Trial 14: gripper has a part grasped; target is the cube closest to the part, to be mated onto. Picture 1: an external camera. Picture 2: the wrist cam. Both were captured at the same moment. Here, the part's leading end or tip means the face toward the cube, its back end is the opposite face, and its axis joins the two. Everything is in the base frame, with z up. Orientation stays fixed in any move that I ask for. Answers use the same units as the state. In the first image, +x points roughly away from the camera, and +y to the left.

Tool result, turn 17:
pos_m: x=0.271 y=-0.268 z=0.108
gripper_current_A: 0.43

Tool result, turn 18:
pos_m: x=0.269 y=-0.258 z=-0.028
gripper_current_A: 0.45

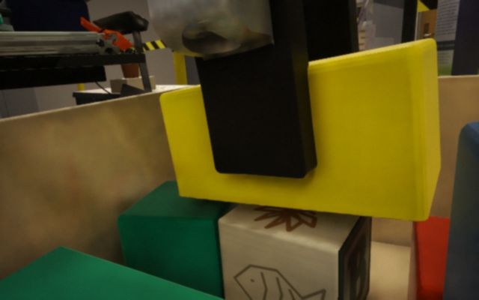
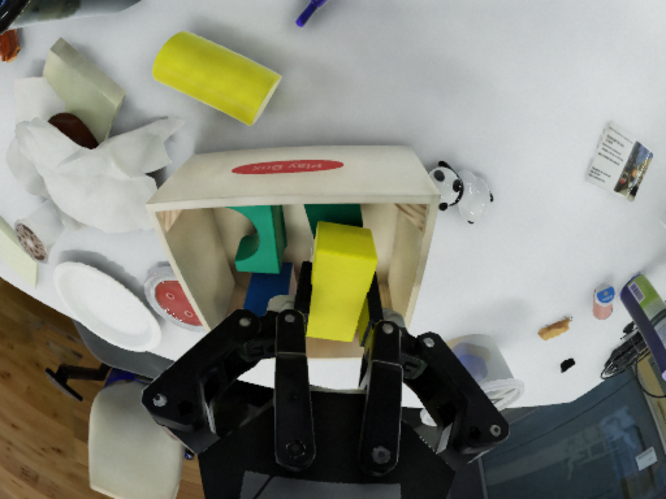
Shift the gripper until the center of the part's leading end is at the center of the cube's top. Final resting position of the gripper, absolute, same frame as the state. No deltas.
x=0.269 y=-0.258 z=-0.035
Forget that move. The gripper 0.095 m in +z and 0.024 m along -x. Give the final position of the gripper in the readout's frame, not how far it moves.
x=0.245 y=-0.258 z=0.067
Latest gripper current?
0.45 A
